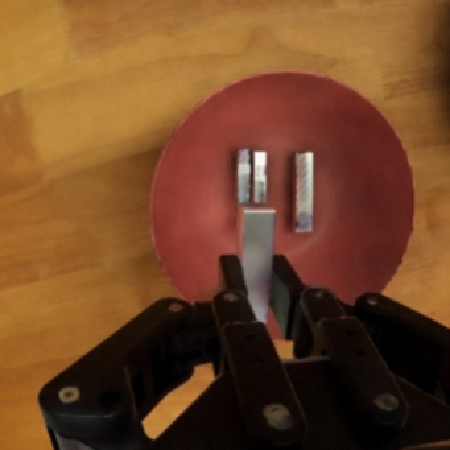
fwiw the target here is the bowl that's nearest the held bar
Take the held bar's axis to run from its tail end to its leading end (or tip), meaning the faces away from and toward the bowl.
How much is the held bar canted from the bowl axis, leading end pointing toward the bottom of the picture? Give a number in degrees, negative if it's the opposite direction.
0
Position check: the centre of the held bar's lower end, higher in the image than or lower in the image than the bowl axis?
lower
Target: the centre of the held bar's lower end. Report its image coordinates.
(249, 266)
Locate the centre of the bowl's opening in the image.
(294, 216)
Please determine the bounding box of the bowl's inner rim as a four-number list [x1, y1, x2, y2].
[152, 73, 414, 339]
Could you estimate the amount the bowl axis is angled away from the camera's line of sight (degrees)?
20°
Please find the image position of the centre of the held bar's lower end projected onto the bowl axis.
(326, 245)
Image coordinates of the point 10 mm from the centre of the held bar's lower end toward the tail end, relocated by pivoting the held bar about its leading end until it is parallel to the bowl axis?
(253, 274)
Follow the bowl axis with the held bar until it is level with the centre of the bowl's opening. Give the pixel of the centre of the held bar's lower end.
(235, 232)
